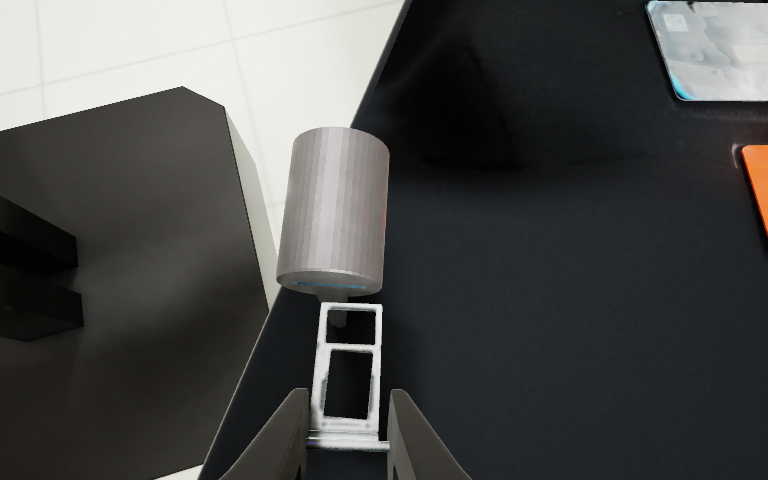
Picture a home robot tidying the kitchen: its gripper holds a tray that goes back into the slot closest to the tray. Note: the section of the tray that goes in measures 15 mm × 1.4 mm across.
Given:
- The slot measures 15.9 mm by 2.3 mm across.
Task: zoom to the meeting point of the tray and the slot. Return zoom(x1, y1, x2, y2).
zoom(220, 190, 510, 480)
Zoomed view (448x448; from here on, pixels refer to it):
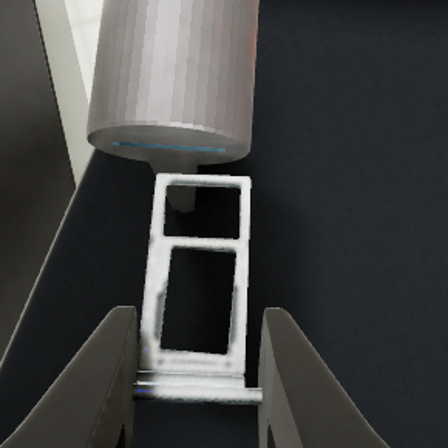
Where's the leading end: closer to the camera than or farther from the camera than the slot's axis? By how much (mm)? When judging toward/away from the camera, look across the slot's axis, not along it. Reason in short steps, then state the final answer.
Leading end at [203, 175], slot at [168, 146]
Gap along the axis ≈ 4.8 mm
Pushed straight in, it lands at [206, 145]
Its miss has a component of 4.6 px closer to the camera
Scale that way ≈ 1.47 px/mm
Offset = 4.6 / 1.47 = 3.1 mm
Final answer: 3.1 mm closer
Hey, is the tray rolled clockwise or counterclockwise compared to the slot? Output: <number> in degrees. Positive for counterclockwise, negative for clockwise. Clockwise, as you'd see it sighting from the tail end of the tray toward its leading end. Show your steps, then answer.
Across its leading end, its midline runs from [156, 172] to [250, 177]
Matched to the slot, that would run from [156, 173] to [250, 177]
So it's rolled about 1° clockwise
Final answer: -1
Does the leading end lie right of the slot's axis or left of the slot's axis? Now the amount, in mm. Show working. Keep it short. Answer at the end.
Leading end at [203, 175], slot at [168, 146]
Gap along the axis ≈ 4.8 mm
Pushed straight in, it lands at [206, 145]
Its miss has a component of 37.3 px right
Scale that way ≈ 6.27 px/mm
Offset = 37.3 / 6.27 = 5.9 mm
Final answer: 5.9 mm right
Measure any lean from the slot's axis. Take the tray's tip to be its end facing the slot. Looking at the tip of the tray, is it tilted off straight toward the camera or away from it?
Away
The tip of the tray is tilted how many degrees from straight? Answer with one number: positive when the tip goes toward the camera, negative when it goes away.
-8°
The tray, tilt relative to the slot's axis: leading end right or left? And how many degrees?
1° left
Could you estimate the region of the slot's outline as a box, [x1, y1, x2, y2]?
[118, 141, 217, 151]
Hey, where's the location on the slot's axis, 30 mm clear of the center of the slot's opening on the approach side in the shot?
[150, 343]
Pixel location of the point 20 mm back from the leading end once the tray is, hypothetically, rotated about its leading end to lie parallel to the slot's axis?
[193, 308]
